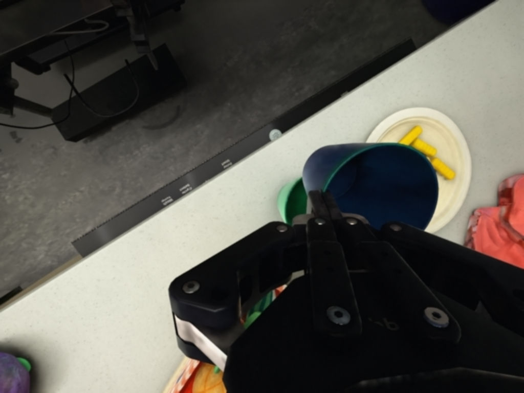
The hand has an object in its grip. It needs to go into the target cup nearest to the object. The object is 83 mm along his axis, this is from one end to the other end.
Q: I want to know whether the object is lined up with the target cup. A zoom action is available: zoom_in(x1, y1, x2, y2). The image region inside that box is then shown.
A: zoom_in(170, 40, 450, 320)
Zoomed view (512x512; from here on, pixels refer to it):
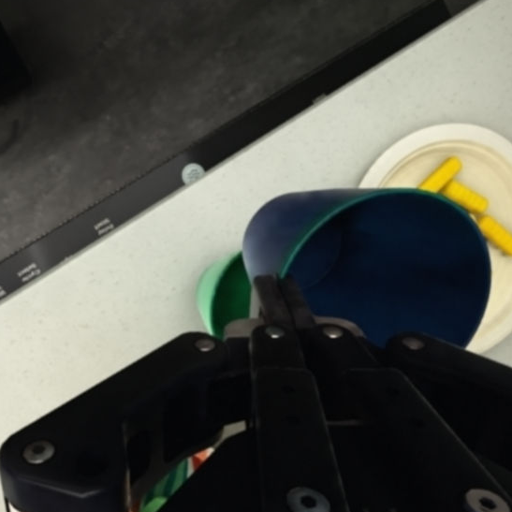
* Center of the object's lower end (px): [292, 243]
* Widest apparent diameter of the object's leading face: 107 px
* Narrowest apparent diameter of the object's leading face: 94 px
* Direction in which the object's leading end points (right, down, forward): [-0.14, -0.33, 0.93]
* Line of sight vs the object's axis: 26°
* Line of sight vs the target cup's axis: 26°
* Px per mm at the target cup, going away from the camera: 1.7
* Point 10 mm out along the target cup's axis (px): [286, 313]
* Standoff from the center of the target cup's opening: 23 mm
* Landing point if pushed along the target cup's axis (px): [273, 243]
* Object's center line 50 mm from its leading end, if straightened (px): [348, 246]
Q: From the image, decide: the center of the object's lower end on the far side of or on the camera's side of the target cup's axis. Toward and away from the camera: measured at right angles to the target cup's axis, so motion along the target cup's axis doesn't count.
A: Camera's side
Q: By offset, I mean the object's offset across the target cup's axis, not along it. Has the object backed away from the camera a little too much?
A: No
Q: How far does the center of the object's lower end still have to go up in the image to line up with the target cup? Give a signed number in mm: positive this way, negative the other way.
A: -35
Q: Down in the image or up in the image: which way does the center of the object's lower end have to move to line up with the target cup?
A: Down
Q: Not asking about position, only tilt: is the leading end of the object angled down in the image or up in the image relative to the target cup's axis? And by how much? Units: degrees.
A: Up, 14°
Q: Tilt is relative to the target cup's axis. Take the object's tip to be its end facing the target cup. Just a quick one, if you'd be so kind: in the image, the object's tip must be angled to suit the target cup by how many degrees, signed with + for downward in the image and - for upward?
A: +14°
